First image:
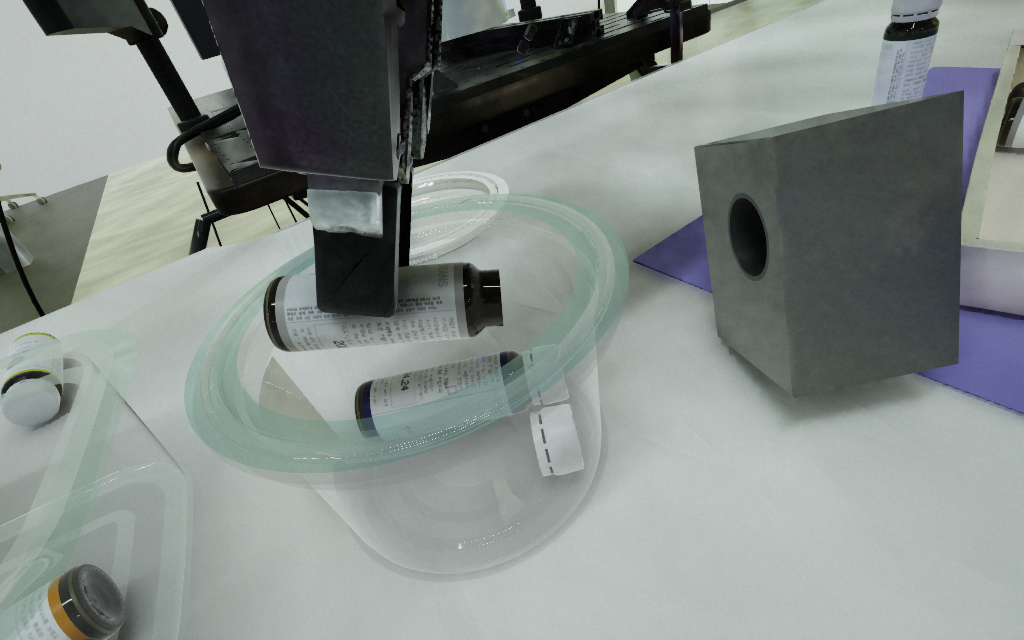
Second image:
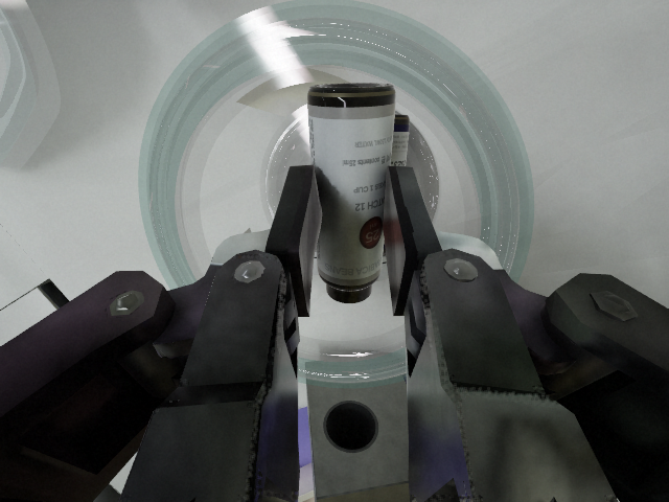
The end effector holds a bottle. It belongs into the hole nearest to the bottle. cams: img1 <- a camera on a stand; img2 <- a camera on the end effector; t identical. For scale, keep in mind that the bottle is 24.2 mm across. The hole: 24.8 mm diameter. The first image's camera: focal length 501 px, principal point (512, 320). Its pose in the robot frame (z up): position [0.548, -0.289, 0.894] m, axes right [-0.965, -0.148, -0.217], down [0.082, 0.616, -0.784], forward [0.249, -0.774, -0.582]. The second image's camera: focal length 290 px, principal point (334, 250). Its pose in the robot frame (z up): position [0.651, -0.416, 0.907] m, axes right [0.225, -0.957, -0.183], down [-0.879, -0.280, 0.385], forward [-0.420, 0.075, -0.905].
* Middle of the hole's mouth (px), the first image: (747, 237)
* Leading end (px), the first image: (501, 297)
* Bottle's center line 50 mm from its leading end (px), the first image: (343, 309)
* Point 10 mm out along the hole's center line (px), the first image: (715, 245)
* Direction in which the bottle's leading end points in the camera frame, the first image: [1.00, -0.08, 0.02]
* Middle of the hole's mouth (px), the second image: (350, 424)
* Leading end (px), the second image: (349, 287)
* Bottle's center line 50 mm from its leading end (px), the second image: (350, 160)
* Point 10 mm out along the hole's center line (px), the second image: (351, 410)
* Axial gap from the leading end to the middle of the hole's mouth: 79.0 mm
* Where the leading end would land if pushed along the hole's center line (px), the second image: (346, 424)
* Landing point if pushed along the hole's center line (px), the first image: (750, 239)
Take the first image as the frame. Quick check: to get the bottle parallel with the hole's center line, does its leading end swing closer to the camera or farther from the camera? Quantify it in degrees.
Closer, 4°
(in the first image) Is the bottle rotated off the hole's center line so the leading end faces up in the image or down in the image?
Down
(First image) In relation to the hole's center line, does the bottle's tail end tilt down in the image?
No
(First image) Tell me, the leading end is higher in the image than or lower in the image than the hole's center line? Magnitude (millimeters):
Lower, 0.8 mm
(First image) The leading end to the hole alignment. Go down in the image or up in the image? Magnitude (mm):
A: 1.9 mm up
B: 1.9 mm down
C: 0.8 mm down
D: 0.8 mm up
D
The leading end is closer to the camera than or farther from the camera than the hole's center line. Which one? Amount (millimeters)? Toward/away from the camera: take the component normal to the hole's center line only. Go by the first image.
Closer, 2.0 mm
